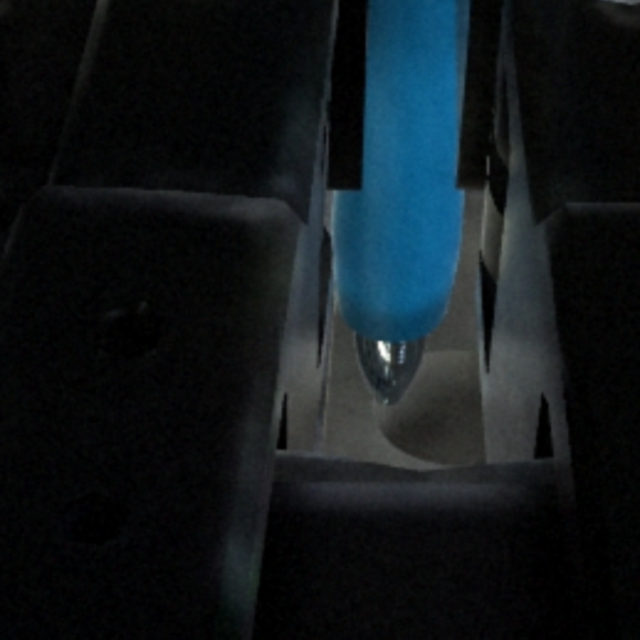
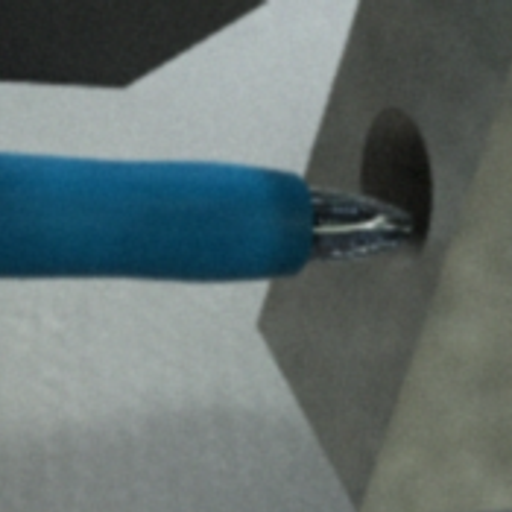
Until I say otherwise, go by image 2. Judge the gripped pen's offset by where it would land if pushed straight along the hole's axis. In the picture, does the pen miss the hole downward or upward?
It misses downward in the picture.

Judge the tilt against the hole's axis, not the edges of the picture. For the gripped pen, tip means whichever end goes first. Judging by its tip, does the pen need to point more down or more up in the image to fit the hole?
up

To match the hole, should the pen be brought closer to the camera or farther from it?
Farther

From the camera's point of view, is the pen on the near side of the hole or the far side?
The near side.

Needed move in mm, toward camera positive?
-5 mm

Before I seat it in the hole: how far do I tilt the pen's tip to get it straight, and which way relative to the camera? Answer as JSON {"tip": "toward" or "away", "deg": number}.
{"tip": "toward", "deg": 3}

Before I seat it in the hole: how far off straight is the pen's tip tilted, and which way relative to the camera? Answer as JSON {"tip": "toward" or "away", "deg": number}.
{"tip": "away", "deg": 3}

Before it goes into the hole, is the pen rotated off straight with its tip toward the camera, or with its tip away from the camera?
It's rotated with its tip away from the camera.
